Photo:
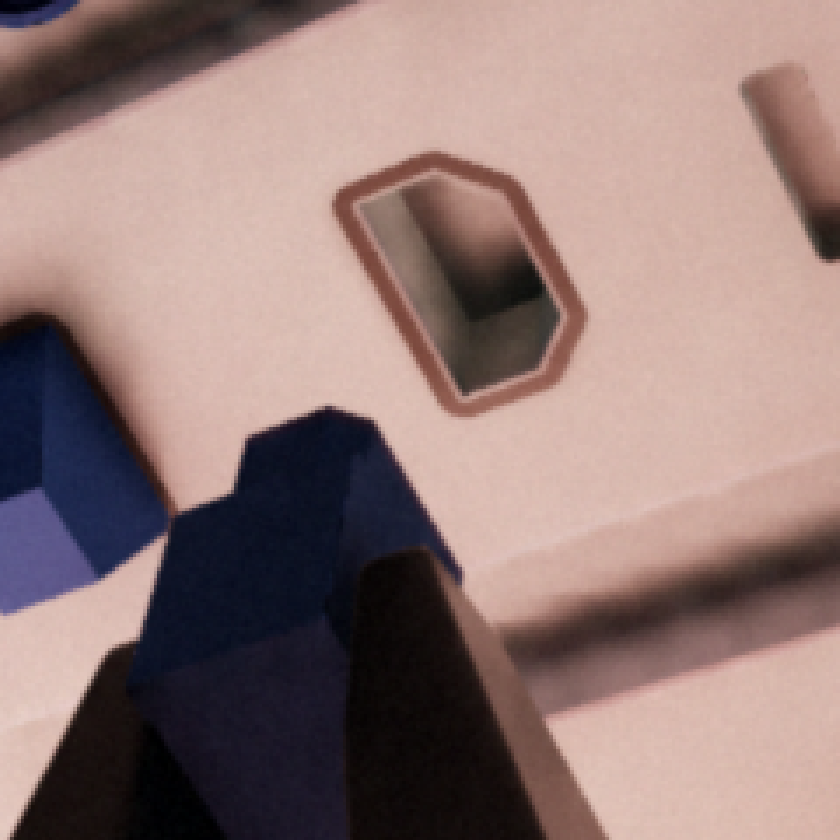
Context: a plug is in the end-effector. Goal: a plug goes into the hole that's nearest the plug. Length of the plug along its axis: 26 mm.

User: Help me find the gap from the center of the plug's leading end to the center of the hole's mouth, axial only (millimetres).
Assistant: 39
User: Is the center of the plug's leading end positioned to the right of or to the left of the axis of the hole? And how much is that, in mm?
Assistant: 5 mm left
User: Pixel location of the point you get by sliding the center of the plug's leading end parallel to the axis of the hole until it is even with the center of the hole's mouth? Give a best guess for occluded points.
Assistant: [407, 235]
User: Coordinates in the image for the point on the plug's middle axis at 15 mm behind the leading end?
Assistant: [338, 667]
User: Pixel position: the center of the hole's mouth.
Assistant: [470, 280]
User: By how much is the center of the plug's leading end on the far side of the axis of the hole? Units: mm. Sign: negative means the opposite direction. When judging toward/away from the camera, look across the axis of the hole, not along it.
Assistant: -3
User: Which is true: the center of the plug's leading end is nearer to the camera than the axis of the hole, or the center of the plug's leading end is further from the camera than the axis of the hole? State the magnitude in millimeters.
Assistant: 3 mm nearer
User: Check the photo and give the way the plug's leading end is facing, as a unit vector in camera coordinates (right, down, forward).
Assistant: [0.18, -0.48, 0.86]
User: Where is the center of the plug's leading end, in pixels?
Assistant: [362, 517]
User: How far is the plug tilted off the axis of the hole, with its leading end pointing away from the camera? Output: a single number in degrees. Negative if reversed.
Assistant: -1
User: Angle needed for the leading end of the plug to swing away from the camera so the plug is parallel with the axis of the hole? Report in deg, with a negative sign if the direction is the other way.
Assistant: 1
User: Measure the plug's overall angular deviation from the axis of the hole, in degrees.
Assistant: 1
